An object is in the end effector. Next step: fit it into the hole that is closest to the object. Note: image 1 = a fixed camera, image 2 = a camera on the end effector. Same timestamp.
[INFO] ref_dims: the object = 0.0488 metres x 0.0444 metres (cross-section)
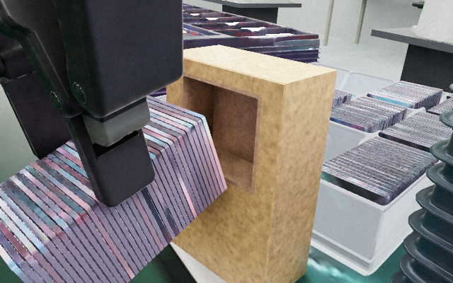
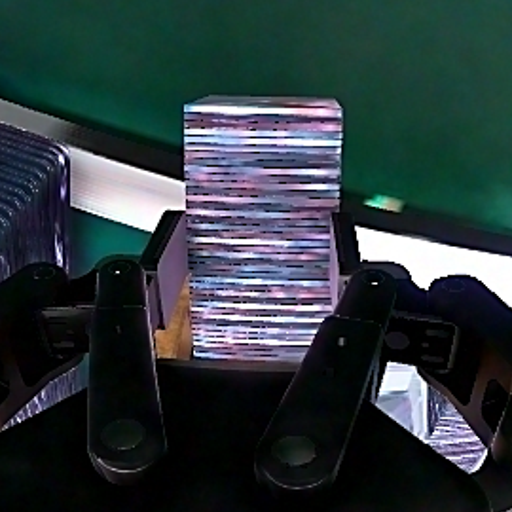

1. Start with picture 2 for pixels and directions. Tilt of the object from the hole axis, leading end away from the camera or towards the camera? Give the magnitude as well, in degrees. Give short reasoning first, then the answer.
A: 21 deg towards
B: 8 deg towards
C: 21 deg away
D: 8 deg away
If it were straight, the object would be seen about 39° from end-on
It's seen about 60° from end-on
Its tail end leans 60 - 39 = 21° away from the camera, so its leading end points towards the camera
So: A
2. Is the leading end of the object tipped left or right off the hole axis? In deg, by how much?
left, 2 deg
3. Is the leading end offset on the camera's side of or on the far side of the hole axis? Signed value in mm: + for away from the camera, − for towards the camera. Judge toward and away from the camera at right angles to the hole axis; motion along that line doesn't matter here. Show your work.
Picture 2: leading end at [266, 329], hole at [239, 355]
Picture 1: leading end at [182, 139], hole at [215, 131]
Let g be the gap along the axis, d the offset away from picture 2's camera, and s the offset to the right in picture 2
s ≈ 11.5 mm
In picture 2 it looks 9.2 mm out along the axis: 0.59 g + 0.81 d - 0.04 s = 9.2
In picture 1 it looks -1.3 mm across the axis (down is positive): 0.93 d - 0.36 s = -1.3
Solving: g = 12.2 mm, d = 3.1 mm
So: 3.1
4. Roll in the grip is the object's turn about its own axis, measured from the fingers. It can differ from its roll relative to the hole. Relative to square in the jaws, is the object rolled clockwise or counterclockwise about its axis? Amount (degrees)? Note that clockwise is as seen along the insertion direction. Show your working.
Across its leading end, its midline runs from [204, 326] to [330, 330]
Square in the fingers, that would run from [204, 326] to [330, 330]
So it's rolled about 0°
So: 0 deg
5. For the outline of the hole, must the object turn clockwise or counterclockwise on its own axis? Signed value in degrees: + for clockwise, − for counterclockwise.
1
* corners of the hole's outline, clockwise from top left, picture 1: [183, 75], [258, 98], [251, 190], [183, 156]
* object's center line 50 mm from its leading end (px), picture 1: [99, 205]
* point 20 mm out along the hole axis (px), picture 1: [184, 141]
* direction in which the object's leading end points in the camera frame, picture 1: [0.66, -0.57, 0.49]
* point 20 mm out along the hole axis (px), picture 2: [235, 324]
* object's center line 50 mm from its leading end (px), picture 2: [266, 208]
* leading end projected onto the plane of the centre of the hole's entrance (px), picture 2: [267, 348]
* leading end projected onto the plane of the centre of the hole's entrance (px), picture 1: [200, 133]
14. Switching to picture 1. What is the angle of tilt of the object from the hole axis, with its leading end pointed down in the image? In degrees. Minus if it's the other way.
-18
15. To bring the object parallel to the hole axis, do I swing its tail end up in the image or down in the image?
up
